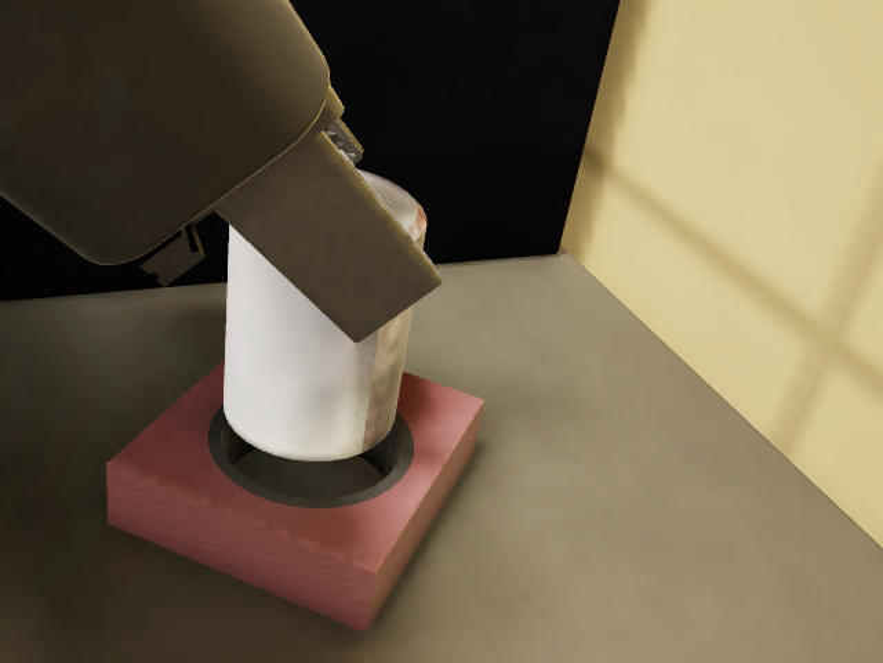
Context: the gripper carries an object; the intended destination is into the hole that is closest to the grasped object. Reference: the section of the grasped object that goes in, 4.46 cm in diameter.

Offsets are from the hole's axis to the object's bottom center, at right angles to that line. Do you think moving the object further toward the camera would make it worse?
No
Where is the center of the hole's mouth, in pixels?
(312, 437)
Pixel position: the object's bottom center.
(310, 409)
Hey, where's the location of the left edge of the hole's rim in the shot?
(222, 428)
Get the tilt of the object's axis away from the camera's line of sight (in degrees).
53
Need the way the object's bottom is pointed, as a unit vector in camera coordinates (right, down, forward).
[-0.15, 0.84, 0.52]
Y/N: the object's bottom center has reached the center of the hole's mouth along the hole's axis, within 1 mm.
No
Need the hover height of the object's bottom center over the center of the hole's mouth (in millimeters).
5
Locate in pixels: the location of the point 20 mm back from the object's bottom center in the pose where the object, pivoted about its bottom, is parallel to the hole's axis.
(316, 345)
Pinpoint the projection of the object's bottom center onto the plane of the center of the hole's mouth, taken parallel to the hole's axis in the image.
(308, 423)
